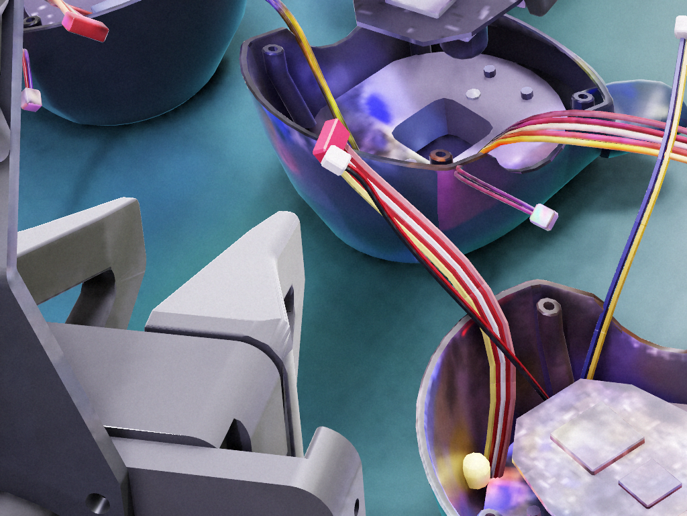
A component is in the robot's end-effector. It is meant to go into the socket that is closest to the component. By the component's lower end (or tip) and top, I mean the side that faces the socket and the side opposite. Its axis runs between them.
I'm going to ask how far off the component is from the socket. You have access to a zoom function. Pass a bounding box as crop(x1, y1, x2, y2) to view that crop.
crop(360, 0, 650, 290)
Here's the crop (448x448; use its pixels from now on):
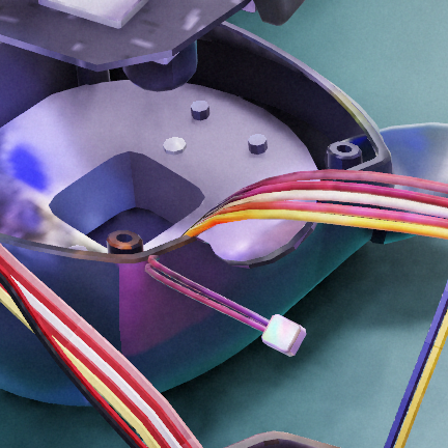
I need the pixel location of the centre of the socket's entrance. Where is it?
(126, 201)
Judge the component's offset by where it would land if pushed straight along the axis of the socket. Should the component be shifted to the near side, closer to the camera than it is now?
No
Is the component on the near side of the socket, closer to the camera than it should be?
Yes
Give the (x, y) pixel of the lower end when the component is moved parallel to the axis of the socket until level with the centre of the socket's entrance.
(176, 215)
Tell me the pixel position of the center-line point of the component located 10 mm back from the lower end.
(157, 22)
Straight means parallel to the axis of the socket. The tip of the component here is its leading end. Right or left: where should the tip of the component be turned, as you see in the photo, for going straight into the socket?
right
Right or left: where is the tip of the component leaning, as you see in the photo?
left
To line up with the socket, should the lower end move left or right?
left
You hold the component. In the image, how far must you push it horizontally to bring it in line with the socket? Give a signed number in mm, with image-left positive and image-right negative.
+7.9 mm
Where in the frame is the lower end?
(160, 73)
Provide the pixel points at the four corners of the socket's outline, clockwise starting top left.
(38, 205), (129, 144), (215, 196), (123, 260)
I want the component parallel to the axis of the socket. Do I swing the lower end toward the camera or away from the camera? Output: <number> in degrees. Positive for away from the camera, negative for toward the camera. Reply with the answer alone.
+2
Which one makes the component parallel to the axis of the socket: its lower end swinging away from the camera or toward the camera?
away
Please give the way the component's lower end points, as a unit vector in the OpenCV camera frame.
[0.08, 0.76, 0.65]
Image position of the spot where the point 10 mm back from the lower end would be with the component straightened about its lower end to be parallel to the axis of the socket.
(155, 24)
